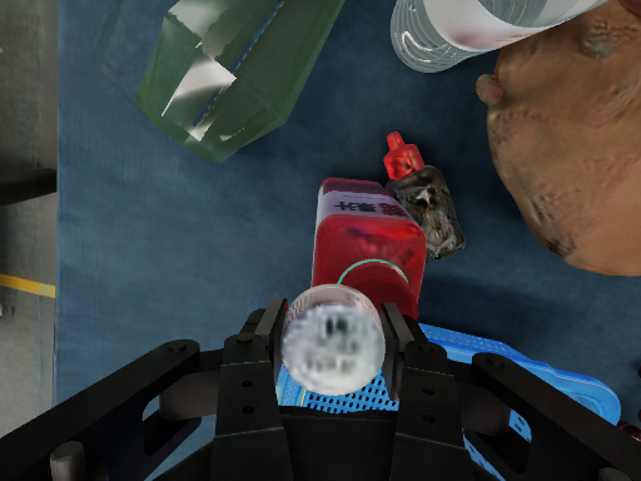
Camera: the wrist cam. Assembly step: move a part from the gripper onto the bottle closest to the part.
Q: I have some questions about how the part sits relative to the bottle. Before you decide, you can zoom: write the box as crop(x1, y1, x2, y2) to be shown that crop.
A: crop(190, 100, 490, 400)
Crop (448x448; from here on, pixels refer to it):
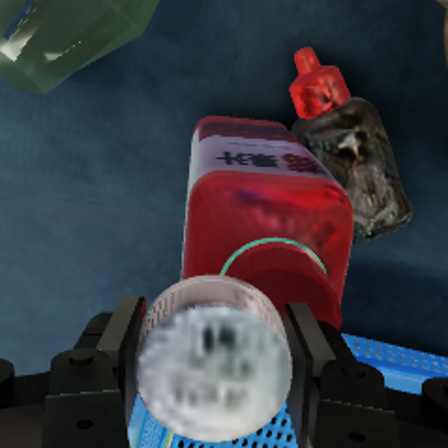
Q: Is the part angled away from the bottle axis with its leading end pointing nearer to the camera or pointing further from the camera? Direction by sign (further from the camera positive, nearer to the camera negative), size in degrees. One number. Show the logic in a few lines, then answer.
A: Leading end at [212, 342]
10 mm back along its center line: [212, 362]
If it were straight, that would be at [212, 364]
The difference has a component of 2.2 px nearer to the camera
At about 3.33 px/mm, that's 2.2 / 3.33 = 0.7 mm
Its back end leans asin(0.7 / 10) = 4° that way, so its leading end points further from the camera
Answer: 4
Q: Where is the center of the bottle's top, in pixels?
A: [281, 320]
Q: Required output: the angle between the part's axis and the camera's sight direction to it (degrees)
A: 29
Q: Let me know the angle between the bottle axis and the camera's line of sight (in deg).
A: 32
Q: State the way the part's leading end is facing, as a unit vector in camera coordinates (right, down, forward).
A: [0.02, -0.26, 0.97]
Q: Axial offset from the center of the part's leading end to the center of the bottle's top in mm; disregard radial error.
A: 5.8 mm
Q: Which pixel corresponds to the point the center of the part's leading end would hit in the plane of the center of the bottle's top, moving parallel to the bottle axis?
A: [211, 331]
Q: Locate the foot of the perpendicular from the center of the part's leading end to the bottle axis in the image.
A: [284, 331]
